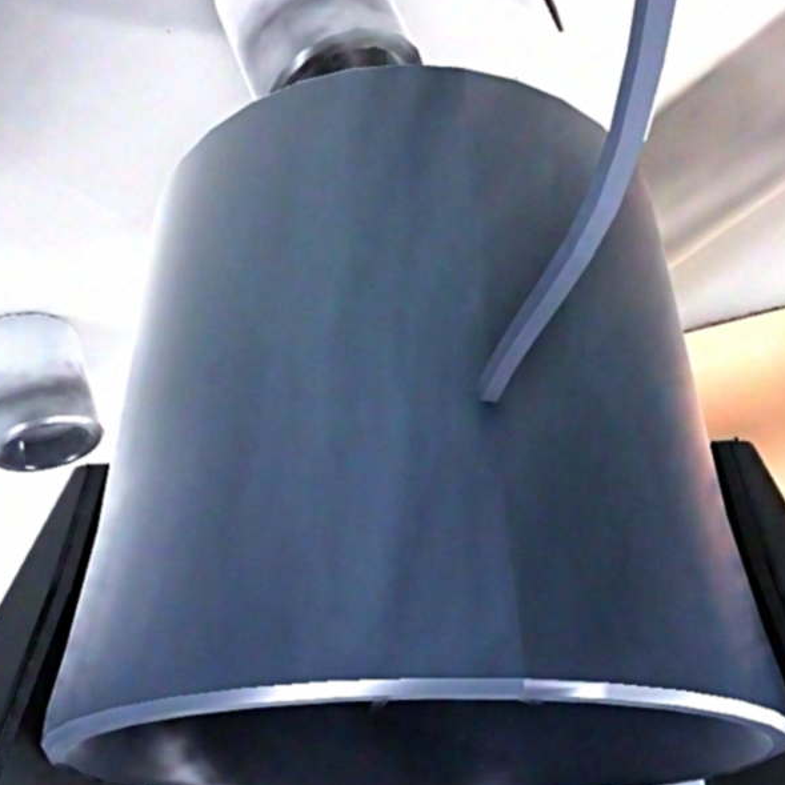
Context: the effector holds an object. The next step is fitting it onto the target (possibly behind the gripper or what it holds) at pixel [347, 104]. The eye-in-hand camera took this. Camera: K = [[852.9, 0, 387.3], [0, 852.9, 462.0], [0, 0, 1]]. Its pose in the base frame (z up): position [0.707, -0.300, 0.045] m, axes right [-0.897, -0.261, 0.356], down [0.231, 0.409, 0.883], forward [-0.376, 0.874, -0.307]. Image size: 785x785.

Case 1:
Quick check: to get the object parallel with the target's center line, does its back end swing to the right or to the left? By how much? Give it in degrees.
Right, 17.3°
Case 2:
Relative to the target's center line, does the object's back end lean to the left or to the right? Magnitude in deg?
Left, 17.3°
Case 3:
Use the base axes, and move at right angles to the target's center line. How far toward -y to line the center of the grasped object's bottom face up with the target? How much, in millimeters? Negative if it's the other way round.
7
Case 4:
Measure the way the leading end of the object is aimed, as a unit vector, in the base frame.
[-0.37, 0.04, -0.93]
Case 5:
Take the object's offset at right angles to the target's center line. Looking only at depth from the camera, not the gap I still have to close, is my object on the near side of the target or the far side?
It's on the far side.
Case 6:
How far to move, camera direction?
7 mm toward the camera.
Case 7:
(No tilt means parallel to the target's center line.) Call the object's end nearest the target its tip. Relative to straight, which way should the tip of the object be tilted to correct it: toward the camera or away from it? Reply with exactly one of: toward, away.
toward
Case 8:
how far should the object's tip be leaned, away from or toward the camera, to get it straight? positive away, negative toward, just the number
-13.2°
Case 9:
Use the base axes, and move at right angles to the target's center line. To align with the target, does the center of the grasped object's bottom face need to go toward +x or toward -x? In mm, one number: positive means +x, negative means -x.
2
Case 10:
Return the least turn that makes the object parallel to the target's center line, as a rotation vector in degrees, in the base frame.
[-2, -22, 0]
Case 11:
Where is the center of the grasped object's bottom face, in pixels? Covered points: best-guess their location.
[403, 275]
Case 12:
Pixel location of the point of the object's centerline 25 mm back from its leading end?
[408, 485]
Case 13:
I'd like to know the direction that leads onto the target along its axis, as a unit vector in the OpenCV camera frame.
[-0.36, -0.88, 0.31]
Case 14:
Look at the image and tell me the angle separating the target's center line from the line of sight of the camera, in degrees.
50.2°
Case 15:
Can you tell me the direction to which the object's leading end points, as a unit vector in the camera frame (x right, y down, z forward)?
[-0.01, -0.89, 0.46]
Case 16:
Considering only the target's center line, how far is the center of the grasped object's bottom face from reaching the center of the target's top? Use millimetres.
17 mm
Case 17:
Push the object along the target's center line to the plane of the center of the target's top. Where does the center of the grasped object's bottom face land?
[348, 151]
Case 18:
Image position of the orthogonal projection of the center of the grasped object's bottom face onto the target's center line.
[406, 234]
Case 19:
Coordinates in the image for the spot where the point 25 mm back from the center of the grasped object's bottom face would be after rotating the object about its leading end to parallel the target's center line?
[495, 482]
